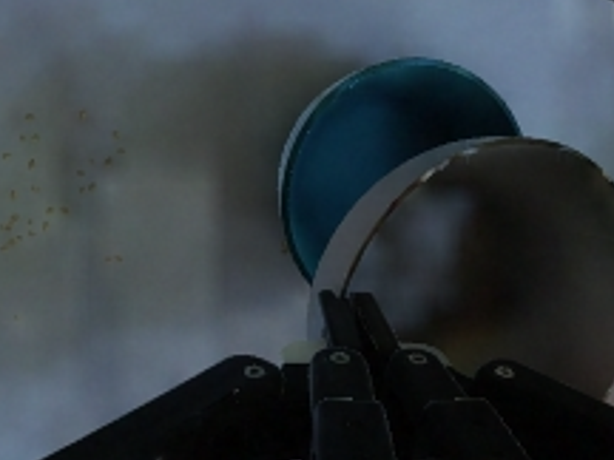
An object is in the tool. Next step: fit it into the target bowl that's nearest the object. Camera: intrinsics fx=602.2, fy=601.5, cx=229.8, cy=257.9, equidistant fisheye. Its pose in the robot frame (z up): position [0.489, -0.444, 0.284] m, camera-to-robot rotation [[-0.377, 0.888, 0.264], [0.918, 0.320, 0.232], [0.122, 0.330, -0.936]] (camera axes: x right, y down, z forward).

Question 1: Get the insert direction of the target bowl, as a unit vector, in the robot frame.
[0.00, 0.00, -1.00]
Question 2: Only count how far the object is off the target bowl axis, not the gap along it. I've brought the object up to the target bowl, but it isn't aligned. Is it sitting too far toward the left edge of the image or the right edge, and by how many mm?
The left edge, 5.4 mm
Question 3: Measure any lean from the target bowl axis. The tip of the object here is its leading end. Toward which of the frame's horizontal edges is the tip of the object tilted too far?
Toward the bottom edge
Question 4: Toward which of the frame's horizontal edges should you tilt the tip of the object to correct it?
Toward the top edge
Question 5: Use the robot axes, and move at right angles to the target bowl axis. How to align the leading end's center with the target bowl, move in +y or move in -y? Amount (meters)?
-y, 0.0038 m
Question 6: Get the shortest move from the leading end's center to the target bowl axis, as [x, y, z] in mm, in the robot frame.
[-23.4, -3.8, 0.0]
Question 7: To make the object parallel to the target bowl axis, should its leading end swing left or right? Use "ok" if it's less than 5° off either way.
ok
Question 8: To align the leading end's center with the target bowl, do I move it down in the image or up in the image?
up
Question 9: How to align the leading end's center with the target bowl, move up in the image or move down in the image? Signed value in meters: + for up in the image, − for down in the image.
0.0231
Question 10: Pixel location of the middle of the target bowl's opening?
x=416, y=197
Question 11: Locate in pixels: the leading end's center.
x=428, y=273
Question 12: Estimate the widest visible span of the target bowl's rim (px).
259 px
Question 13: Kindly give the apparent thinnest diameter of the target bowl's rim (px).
230 px
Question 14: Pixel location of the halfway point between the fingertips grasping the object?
x=340, y=322
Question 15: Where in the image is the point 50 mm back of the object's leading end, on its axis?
x=492, y=318
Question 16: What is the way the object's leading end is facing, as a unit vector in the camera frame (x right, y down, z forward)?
[-0.12, -0.27, 0.96]
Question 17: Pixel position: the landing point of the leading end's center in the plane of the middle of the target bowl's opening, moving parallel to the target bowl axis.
x=400, y=250
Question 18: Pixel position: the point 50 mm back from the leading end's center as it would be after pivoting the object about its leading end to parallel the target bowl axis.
x=490, y=328
